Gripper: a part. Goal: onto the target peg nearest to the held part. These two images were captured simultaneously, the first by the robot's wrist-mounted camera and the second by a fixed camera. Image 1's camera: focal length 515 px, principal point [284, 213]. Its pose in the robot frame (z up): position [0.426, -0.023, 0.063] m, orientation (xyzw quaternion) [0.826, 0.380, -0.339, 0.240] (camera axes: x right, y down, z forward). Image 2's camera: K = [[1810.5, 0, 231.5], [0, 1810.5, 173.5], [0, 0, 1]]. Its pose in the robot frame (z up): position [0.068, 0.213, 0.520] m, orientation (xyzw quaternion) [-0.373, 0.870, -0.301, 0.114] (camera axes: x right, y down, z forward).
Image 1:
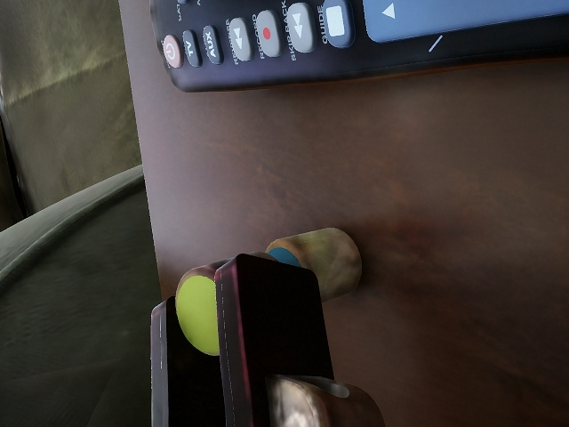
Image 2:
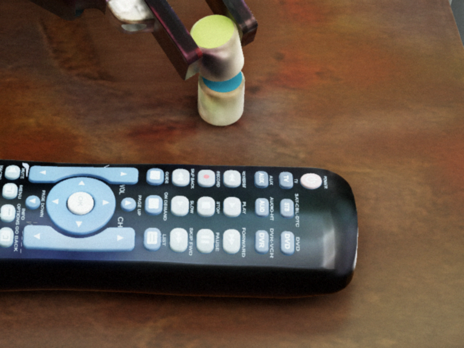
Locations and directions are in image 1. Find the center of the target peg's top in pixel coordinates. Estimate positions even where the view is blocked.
[283, 276]
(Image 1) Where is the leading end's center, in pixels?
[264, 289]
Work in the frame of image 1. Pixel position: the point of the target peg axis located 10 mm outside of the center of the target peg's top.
[251, 285]
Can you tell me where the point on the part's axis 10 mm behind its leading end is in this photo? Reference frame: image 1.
[234, 300]
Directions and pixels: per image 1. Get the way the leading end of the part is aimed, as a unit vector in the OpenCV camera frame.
[0.62, -0.13, 0.77]
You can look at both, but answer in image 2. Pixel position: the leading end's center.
[220, 64]
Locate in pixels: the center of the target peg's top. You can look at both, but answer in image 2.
[221, 78]
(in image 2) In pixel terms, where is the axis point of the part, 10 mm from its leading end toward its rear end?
[216, 47]
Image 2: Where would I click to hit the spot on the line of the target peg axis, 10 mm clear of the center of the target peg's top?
[222, 61]
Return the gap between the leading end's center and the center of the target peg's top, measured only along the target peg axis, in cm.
0.7 cm
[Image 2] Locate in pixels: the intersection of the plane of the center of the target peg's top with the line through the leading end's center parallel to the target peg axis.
[220, 75]
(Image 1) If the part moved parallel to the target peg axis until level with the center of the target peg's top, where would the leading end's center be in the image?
[285, 283]
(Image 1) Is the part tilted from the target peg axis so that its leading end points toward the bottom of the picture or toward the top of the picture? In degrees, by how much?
Up, 2°
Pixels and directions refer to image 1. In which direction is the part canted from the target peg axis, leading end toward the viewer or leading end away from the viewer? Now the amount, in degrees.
Away, 10°
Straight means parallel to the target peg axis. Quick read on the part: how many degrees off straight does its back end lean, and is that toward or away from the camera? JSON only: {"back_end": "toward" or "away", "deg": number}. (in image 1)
{"back_end": "toward", "deg": 10}
